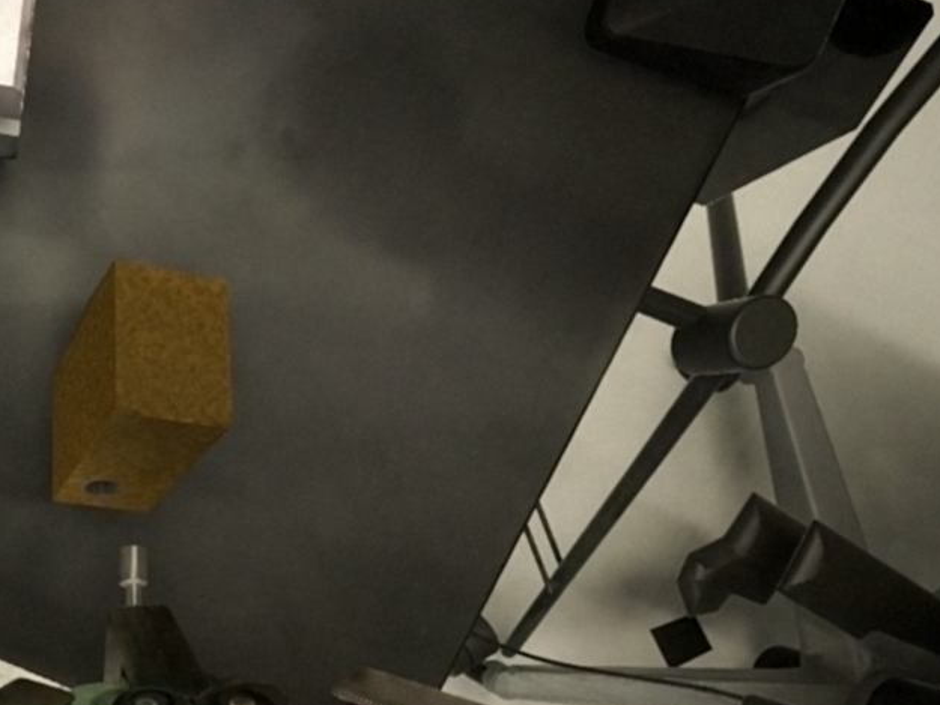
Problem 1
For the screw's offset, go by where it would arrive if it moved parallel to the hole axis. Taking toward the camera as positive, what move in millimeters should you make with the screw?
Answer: 2 mm
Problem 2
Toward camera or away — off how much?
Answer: 2 mm away from the camera.
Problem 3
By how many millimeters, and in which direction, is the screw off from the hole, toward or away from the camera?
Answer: 2 mm away from the camera
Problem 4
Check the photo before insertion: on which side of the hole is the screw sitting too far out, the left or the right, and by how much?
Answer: The right, 6 mm
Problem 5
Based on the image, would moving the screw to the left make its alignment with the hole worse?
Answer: No
